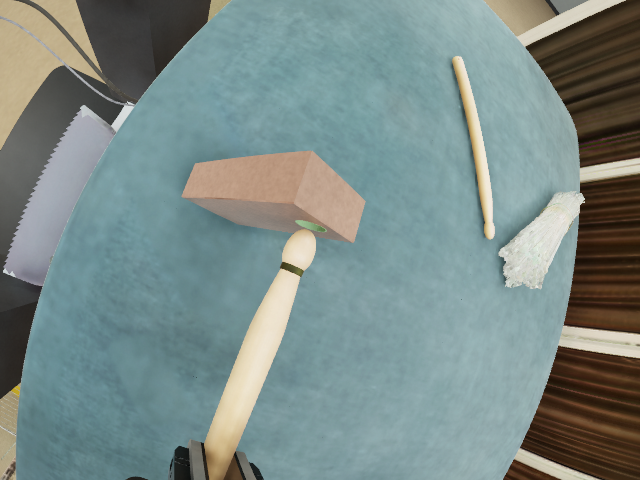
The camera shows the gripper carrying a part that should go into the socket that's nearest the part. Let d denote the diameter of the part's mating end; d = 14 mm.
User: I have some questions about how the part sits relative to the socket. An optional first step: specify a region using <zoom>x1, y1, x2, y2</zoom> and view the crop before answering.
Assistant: <zoom>220, 180, 400, 360</zoom>
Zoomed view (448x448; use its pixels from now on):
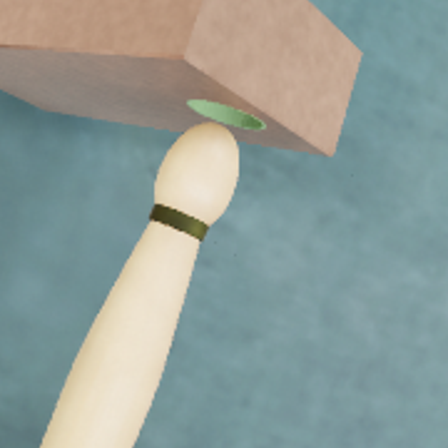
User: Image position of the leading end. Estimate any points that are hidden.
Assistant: (219, 125)
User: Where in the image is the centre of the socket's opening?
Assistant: (226, 115)
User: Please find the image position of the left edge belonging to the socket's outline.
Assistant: (190, 103)
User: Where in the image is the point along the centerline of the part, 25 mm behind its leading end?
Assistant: (166, 251)
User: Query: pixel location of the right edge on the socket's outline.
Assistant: (262, 126)
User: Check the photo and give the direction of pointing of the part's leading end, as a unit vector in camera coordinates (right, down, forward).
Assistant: [0.37, -0.90, 0.21]
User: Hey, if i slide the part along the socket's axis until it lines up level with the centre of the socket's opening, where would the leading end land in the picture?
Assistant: (225, 108)
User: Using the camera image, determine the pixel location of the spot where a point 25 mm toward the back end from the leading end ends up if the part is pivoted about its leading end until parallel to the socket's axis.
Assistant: (178, 256)
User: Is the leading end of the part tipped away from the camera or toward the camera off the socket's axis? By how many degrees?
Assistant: away, 2°
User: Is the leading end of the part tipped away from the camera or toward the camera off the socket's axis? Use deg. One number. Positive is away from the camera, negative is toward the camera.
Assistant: 2
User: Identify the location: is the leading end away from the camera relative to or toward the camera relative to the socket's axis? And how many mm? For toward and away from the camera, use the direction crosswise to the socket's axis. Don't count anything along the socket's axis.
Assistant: Unclear from this view: somewhere between 12 mm toward and 2 mm toward. I'd look again from closer, or from another side.
